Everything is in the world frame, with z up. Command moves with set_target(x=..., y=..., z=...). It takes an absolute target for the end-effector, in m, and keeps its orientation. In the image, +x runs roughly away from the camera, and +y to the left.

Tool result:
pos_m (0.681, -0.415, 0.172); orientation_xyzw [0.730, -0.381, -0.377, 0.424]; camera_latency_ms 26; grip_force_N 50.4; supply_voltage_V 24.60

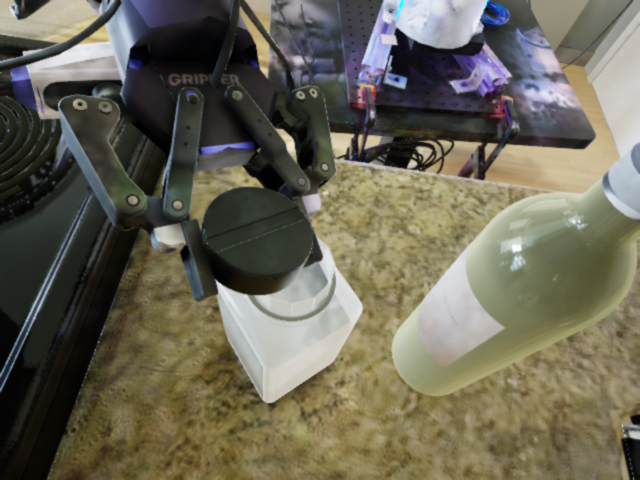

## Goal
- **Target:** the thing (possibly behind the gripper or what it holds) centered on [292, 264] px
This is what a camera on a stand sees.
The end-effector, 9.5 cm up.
set_target(x=0.681, y=-0.415, z=0.267)

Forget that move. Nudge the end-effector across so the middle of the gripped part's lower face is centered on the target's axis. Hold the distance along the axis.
set_target(x=0.681, y=-0.437, z=0.172)
